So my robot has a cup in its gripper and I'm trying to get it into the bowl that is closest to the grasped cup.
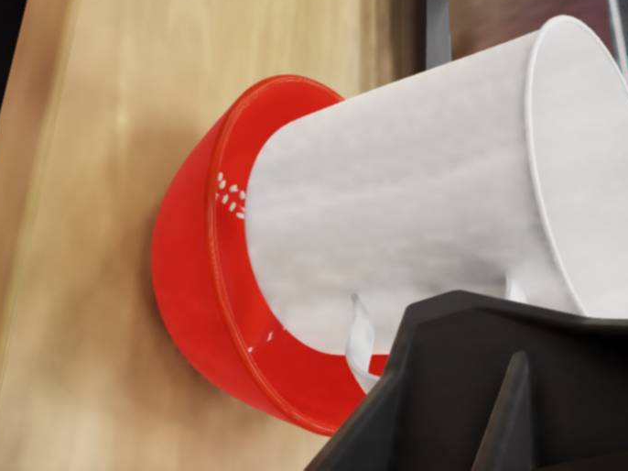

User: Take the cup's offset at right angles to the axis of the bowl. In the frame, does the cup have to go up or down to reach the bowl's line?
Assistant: It has to go down in the frame.
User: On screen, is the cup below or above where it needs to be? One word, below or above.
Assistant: above
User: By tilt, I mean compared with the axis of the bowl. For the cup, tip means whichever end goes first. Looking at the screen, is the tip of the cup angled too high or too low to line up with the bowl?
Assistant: Too high
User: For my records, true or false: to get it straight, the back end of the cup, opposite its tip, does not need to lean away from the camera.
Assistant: False
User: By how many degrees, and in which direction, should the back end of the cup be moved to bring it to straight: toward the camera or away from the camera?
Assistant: 4°, away from the camera
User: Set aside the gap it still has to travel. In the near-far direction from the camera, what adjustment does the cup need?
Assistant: Move it farther from the camera.
